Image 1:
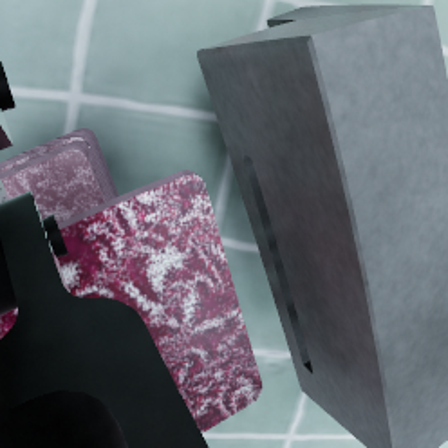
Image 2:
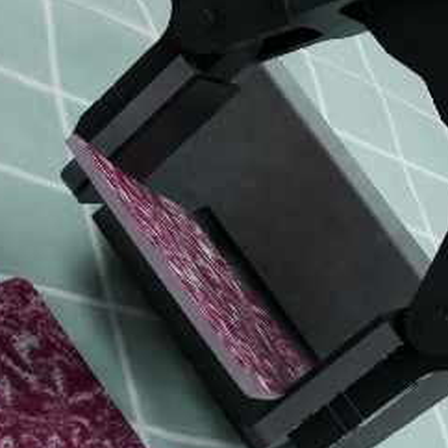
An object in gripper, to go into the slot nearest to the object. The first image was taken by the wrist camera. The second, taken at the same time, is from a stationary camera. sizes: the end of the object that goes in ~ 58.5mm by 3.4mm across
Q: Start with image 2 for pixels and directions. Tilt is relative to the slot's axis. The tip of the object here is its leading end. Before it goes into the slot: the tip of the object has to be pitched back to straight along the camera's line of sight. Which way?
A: Toward the lens

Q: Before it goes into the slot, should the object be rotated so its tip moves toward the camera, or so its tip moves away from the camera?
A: It should be rotated so its tip moves toward the camera.

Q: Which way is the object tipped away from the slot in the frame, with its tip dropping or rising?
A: dropping

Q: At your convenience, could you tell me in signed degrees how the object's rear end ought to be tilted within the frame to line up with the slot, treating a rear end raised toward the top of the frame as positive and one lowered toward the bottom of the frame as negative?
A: -8°

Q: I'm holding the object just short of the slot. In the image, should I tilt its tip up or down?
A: Up

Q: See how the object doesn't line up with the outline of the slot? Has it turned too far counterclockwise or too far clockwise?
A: counterclockwise

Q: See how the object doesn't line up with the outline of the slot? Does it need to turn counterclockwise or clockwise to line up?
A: clockwise

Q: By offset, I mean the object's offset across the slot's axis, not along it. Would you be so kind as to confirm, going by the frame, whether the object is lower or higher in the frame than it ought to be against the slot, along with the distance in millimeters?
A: Higher, 2 mm
